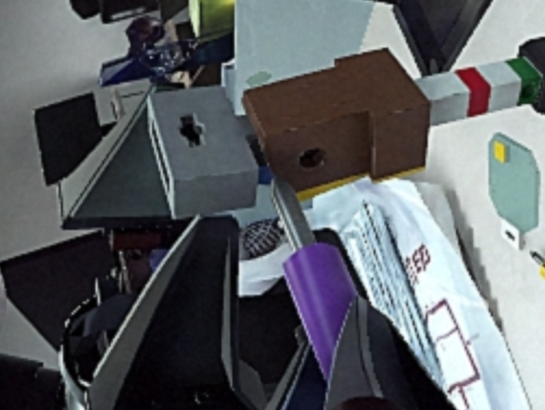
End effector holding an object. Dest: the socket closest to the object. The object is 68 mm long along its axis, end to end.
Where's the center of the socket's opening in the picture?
x=312, y=160
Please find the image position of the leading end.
x=276, y=179
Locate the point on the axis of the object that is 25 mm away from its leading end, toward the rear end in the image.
x=304, y=246
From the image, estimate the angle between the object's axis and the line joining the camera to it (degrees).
50.5
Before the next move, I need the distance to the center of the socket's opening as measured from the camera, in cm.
19.4 cm
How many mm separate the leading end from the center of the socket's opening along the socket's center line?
4.3 mm
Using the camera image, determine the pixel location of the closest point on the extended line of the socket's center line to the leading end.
x=317, y=169
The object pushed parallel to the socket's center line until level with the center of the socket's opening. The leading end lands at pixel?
x=272, y=170
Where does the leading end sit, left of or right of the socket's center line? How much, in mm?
12.0 mm left
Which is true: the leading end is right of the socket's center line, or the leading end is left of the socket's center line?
Left
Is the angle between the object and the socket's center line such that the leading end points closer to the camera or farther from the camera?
Closer
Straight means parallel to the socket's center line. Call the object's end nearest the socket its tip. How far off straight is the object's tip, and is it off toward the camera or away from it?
4.1°, toward the camera
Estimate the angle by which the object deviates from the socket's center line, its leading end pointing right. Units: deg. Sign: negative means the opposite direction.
1.3
